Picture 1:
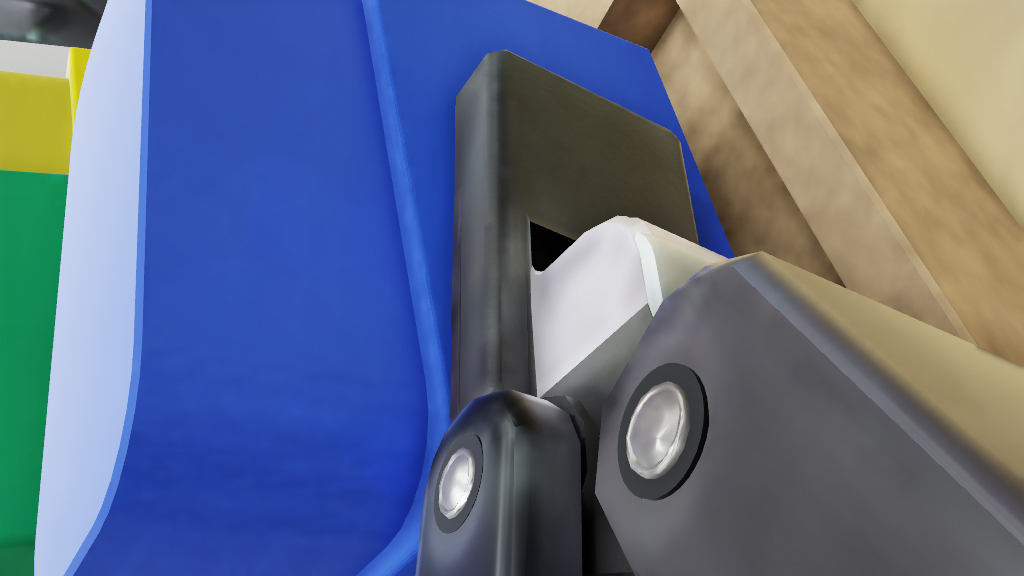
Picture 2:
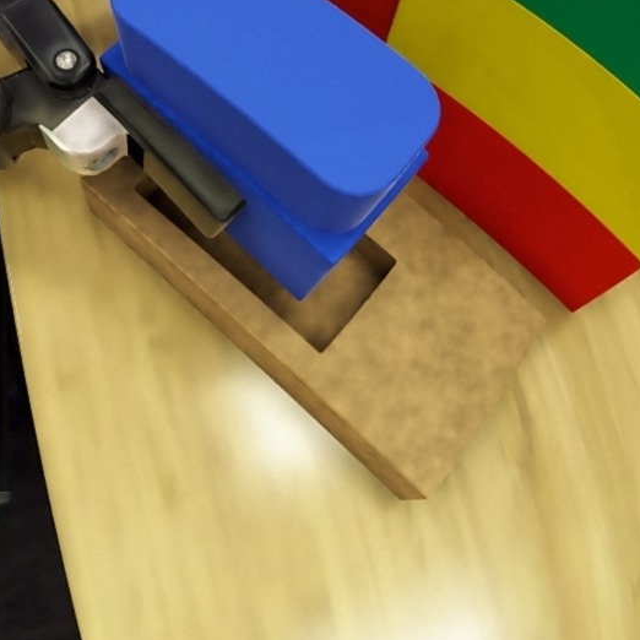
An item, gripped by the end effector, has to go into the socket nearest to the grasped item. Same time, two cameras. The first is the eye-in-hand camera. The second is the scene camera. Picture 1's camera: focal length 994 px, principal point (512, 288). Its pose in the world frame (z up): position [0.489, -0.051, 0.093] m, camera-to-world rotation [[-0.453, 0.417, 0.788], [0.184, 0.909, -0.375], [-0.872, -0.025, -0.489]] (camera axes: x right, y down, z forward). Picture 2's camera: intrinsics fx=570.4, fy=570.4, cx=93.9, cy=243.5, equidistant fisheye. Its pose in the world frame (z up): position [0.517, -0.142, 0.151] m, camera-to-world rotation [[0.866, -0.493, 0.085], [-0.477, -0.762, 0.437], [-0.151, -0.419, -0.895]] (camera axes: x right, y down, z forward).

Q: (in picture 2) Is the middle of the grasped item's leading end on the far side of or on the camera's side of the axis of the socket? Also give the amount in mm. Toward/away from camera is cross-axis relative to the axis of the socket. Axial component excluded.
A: 9.8 mm to the far side
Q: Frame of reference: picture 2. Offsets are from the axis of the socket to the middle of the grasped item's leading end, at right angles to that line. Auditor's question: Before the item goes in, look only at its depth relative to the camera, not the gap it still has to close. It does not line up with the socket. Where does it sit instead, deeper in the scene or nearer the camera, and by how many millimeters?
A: Deeper in the scene, 9.8 mm
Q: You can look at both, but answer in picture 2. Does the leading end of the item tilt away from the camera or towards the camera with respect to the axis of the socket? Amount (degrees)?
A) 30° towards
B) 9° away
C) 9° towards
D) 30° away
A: B
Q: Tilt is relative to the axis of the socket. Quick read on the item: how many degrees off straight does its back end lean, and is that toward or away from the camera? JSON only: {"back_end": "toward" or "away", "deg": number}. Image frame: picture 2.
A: {"back_end": "toward", "deg": 9}
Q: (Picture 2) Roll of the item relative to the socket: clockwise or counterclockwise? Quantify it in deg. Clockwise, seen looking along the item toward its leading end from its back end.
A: 1° clockwise
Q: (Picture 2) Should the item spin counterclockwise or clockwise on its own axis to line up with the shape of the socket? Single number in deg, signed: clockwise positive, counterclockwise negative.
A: -1
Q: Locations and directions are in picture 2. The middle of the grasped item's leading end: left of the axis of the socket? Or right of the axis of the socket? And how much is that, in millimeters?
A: 6.5 mm left
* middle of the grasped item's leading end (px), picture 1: (640, 331)
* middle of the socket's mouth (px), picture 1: (673, 232)
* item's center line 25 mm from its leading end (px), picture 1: (447, 291)
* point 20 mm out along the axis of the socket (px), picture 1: (526, 222)
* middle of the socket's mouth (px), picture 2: (265, 223)
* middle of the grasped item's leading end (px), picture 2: (250, 173)
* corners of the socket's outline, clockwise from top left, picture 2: (132, 188), (214, 116), (398, 261), (320, 354)
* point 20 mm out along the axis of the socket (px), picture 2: (275, 183)
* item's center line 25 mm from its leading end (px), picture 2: (257, 129)
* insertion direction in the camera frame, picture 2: [0.15, 0.42, 0.90]
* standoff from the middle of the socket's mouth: 6.3 mm
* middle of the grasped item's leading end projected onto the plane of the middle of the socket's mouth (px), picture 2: (248, 186)
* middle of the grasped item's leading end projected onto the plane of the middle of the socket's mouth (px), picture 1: (684, 331)
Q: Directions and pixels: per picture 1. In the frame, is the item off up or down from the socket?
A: down
